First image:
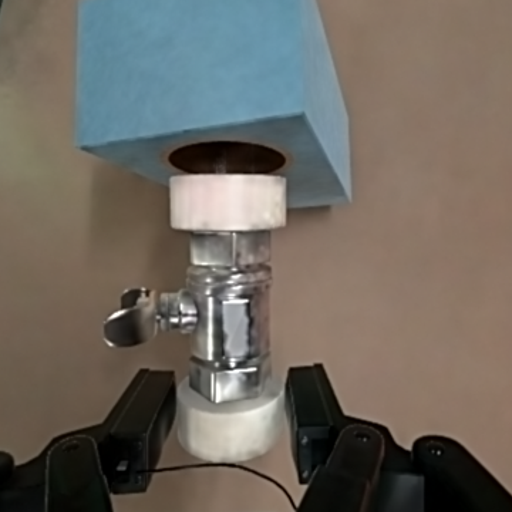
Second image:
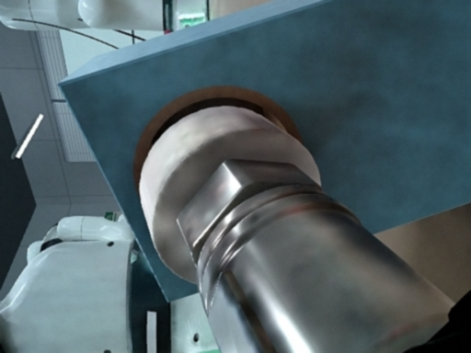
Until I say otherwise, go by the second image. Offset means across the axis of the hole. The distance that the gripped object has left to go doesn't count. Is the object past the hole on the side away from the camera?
No
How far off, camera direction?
0.9 mm too close to the camera.
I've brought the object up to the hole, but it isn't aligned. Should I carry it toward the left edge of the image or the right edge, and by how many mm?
The right edge, 1.7 mm
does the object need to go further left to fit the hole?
no
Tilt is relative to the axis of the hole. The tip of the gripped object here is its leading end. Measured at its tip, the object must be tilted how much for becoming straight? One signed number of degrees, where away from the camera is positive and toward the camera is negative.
+4.6°
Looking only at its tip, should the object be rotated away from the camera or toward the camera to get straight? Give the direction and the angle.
Away from the camera, 4.6°
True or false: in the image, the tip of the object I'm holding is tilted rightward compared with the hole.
False
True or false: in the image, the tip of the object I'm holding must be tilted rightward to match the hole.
True
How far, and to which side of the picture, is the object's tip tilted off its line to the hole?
11.4° to the left
